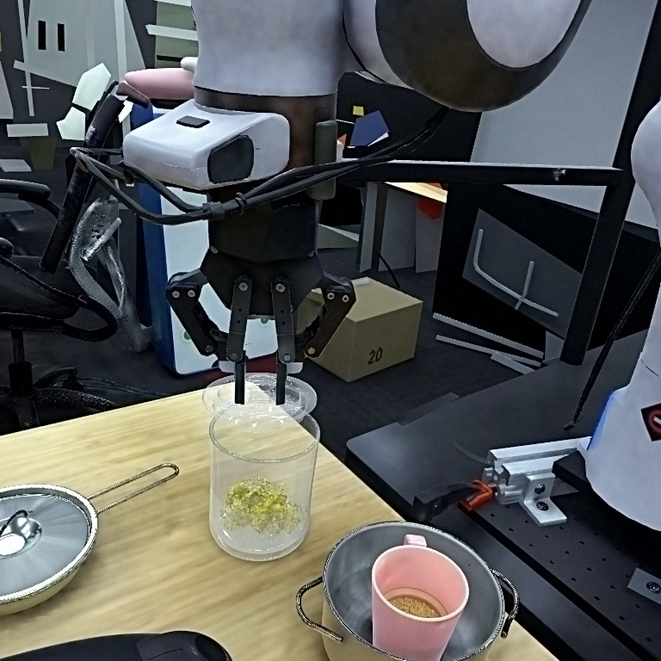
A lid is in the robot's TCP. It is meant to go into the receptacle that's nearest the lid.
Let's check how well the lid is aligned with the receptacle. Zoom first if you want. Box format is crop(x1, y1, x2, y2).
crop(160, 300, 380, 520)
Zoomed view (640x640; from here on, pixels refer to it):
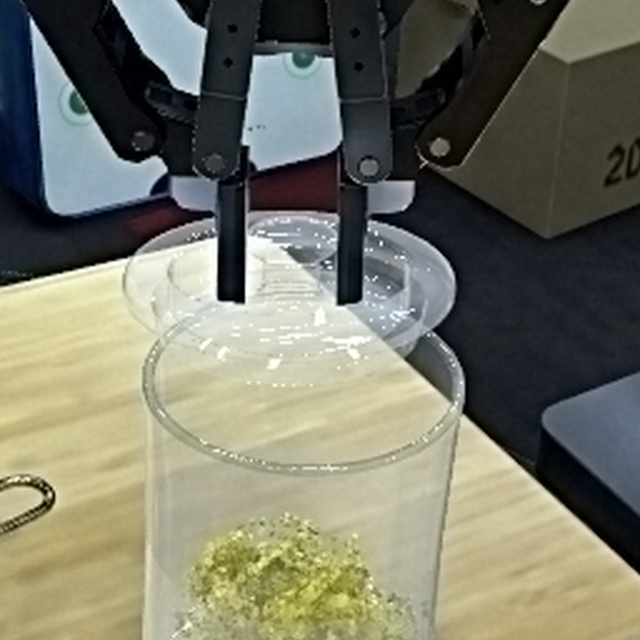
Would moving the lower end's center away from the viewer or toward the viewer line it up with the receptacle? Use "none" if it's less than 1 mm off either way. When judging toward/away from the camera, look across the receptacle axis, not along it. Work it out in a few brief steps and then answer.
Lower end at [289, 329], receptacle at [305, 373]
Gap along the axis ≈ 7.7 mm
Pushed straight in, it lands at [288, 354]
Its miss has a component of 18.2 px away from the viewer
Scale that way ≈ 2.04 px/mm
Offset = 18.2 / 2.04 = 8.9 mm
Answer: toward
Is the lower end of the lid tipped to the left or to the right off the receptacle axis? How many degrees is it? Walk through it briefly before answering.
Lower end at [289, 329]
20 mm back along its center line: [291, 261]
If it were straight, that would be at [293, 265]
The difference has a component of 2.3 px to the left
At about 3.76 px/mm, that's 2.3 / 3.76 = 0.6 mm
Its back end leans asin(0.6 / 20) = 2° that way, so its lower end points to the right
Answer: right, 2 degrees
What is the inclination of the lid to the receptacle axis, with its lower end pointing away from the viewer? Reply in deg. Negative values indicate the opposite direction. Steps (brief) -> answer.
If it were straight, the lid would be seen about 58° from end-on
It's seen about 66° from end-on
Its back end leans 66 - 58 = 8° away from the viewer, so its lower end points toward the viewer
Answer: -8
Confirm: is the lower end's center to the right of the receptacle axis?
no
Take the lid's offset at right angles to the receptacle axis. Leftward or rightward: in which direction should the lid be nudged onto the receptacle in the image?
Rightward
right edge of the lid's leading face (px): [420, 332]
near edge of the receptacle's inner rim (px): [301, 464]
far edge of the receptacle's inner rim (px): [309, 294]
